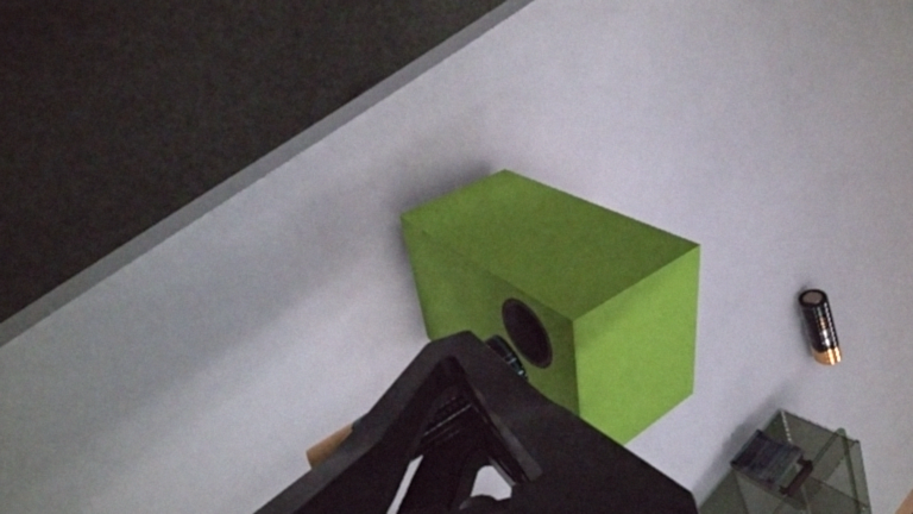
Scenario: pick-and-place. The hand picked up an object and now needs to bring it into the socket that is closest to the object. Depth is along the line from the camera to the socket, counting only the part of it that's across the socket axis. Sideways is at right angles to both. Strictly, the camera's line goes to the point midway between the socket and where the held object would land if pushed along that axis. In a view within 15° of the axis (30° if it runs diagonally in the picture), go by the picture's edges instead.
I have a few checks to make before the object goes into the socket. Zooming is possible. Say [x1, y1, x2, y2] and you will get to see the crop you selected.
[380, 240, 580, 440]
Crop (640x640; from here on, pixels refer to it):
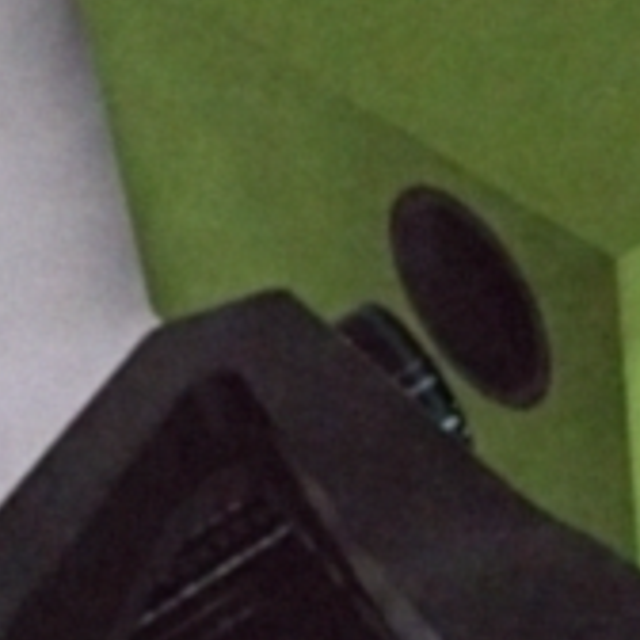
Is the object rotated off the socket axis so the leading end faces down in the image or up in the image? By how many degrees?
Up, 1°
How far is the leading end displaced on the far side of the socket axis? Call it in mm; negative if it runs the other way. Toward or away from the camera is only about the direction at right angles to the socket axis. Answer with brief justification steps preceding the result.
Leading end at [423, 380], socket at [467, 298]
Gap along the axis ≈ 8.2 mm
Pushed straight in, it lands at [510, 327]
Its miss has a component of 21.5 px toward the camera
Scale that way ≈ 6.22 px/mm
Offset = 21.5 / 6.22 = 3.5 mm
So: -3.5
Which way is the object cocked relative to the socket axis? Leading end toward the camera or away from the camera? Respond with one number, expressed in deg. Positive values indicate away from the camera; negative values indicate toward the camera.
-11
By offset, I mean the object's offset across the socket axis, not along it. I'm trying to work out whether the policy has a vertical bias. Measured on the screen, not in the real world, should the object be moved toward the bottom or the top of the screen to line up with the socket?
Top
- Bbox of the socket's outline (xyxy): [400, 203, 537, 392]
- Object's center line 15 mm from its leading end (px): [246, 492]
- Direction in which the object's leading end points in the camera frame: [0.84, -0.48, 0.24]
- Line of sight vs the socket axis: 63°
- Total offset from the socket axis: 4.9 mm
